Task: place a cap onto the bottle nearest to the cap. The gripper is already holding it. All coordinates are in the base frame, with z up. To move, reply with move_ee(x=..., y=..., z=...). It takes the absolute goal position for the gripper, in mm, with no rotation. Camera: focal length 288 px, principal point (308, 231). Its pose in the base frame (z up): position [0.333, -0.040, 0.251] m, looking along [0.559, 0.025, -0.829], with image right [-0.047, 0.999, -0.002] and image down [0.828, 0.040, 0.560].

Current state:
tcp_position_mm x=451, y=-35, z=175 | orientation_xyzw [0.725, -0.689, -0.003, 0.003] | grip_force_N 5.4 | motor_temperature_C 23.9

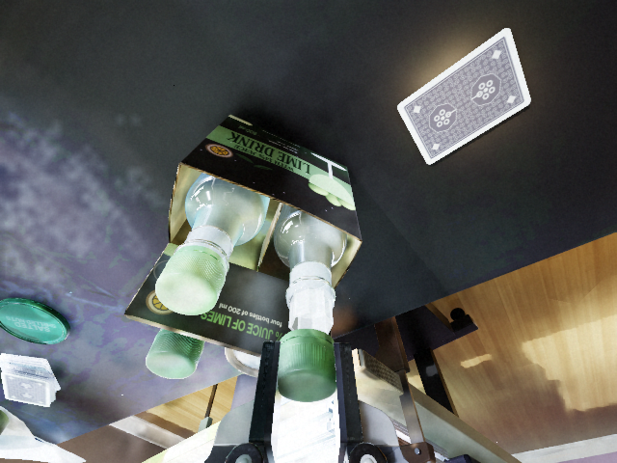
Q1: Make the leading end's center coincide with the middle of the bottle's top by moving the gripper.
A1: move_ee(x=448, y=-33, z=167)
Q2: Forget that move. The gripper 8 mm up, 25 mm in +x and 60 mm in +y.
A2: move_ee(x=476, y=25, z=183)
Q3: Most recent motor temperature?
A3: 23.9 C
